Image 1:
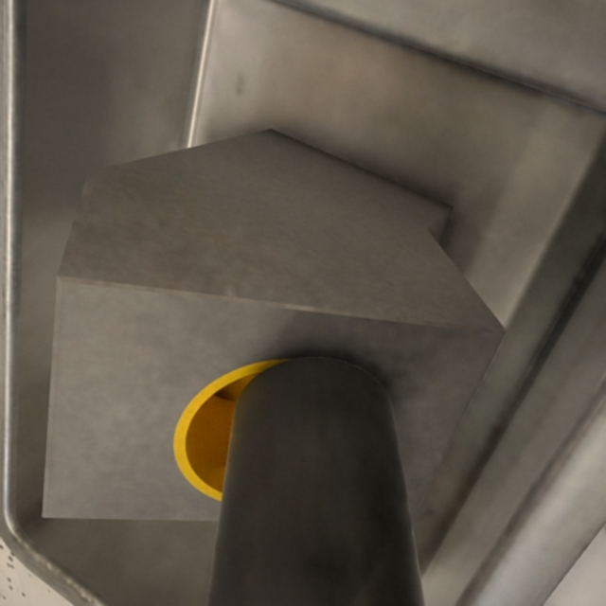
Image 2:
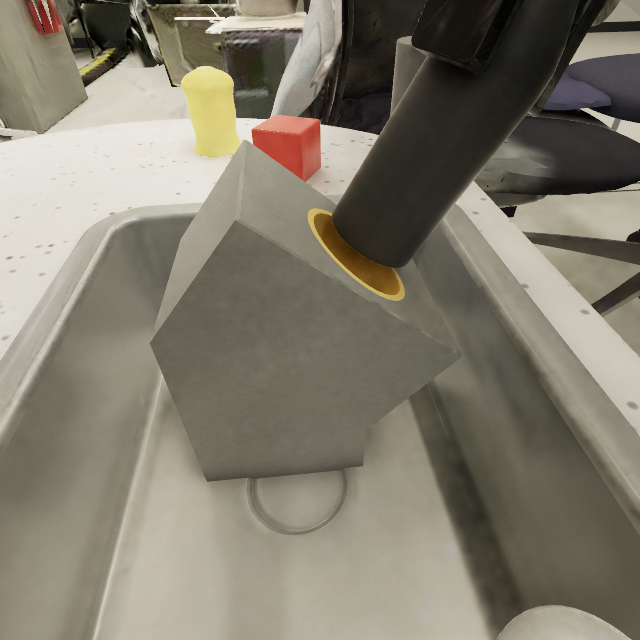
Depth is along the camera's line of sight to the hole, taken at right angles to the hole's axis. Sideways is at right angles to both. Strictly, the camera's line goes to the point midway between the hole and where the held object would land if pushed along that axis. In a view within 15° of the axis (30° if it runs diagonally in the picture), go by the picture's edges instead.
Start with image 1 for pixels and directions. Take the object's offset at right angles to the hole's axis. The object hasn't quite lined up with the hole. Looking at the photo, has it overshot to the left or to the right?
It has overshot to the right.
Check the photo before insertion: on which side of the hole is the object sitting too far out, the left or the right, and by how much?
The right, 8.5 mm
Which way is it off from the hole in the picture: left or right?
Right
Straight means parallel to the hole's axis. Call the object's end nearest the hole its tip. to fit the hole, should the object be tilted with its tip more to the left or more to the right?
left
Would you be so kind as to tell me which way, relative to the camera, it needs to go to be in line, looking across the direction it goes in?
Away from the camera
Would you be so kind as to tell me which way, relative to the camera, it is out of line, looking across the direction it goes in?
Toward the camera
